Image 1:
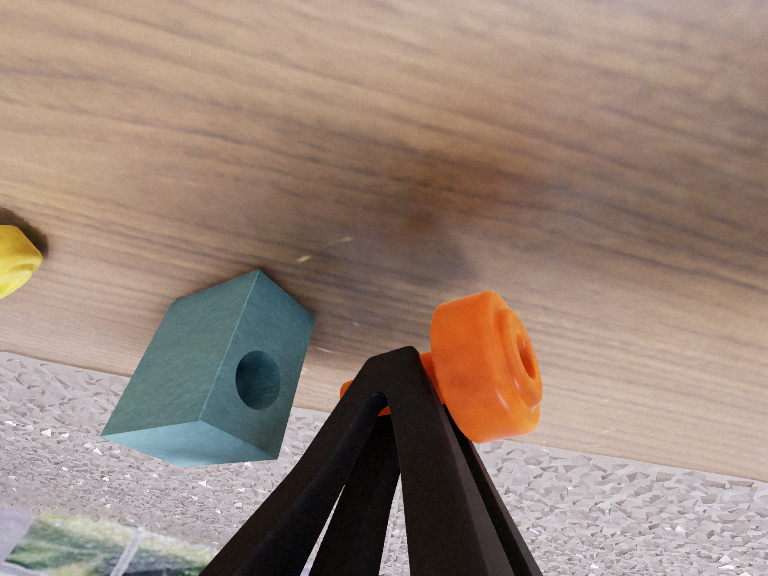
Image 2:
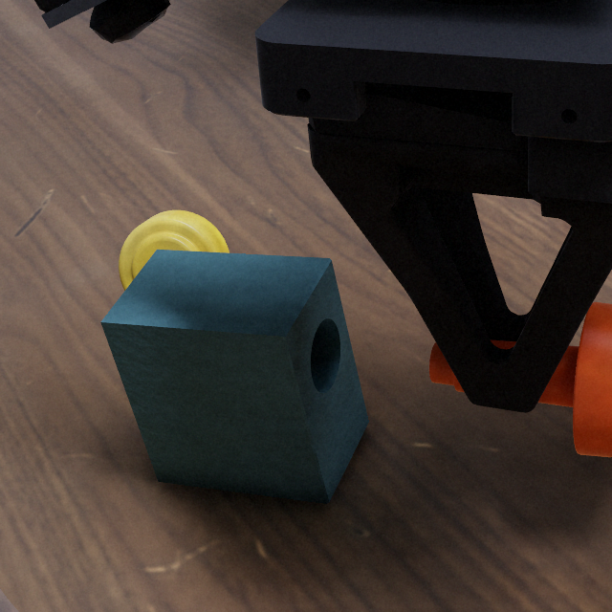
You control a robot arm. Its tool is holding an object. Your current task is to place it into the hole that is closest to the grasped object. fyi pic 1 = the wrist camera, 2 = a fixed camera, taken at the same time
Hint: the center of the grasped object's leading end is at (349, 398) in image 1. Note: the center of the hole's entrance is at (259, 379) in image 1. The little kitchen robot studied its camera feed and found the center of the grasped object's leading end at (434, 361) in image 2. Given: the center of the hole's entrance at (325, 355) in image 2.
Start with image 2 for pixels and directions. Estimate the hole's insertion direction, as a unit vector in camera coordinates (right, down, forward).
[-0.91, -0.06, 0.41]
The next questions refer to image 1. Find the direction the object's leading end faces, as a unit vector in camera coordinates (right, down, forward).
[-0.83, 0.32, 0.46]
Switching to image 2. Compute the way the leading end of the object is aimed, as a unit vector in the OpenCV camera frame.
[-0.94, -0.09, 0.34]
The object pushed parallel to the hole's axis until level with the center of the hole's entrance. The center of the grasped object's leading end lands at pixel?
(309, 351)
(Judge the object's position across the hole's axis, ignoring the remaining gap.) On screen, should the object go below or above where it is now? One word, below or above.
below
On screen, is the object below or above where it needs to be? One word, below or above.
above
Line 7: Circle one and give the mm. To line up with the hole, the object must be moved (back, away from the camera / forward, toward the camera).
Back, away from the camera, 10 mm
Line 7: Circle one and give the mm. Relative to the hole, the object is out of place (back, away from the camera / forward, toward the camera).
Forward, toward the camera, 10 mm
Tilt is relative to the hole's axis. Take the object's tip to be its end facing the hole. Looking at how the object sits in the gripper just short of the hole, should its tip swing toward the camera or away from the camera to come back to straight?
Its tip should swing 4° away from the camera.
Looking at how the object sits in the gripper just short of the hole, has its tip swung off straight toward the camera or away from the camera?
Its tip has swung 4° toward the camera.
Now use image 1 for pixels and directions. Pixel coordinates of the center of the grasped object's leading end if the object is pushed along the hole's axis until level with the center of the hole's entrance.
(268, 411)
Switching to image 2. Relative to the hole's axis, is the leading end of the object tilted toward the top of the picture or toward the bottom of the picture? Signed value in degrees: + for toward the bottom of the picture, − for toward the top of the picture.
-1
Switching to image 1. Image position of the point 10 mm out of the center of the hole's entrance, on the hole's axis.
(282, 374)
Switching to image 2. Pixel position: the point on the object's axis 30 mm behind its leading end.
(564, 375)
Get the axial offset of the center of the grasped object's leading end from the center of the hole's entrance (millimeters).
32 mm
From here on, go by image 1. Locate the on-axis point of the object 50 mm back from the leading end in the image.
(525, 354)
